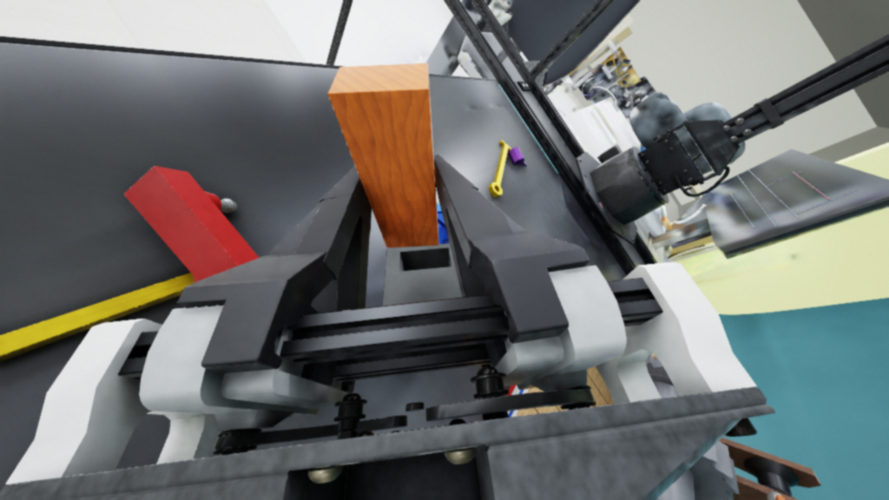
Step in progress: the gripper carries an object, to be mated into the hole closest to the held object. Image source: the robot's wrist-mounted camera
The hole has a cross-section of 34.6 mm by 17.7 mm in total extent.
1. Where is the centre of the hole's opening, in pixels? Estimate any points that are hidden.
(425, 259)
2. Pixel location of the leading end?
(413, 240)
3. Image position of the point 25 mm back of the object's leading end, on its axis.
(407, 211)
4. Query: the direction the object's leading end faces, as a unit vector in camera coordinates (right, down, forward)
[0.02, 0.57, 0.82]
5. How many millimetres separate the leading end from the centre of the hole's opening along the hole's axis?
26.1 mm
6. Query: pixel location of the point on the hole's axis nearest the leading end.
(421, 230)
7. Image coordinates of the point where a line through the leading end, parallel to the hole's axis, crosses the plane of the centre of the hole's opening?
(417, 268)
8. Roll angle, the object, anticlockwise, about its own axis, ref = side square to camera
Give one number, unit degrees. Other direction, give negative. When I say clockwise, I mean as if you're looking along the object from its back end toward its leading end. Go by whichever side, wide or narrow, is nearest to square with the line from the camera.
-10
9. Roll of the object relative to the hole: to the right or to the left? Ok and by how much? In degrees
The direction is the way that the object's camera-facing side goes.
3° left
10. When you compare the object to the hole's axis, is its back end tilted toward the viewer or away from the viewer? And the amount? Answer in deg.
9° toward
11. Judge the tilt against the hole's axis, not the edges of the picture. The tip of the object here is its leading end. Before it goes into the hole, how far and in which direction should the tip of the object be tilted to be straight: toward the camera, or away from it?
9° toward the camera
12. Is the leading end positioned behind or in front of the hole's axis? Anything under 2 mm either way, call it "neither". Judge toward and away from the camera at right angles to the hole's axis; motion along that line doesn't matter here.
In front
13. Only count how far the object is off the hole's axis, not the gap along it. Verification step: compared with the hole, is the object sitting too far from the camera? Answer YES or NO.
NO
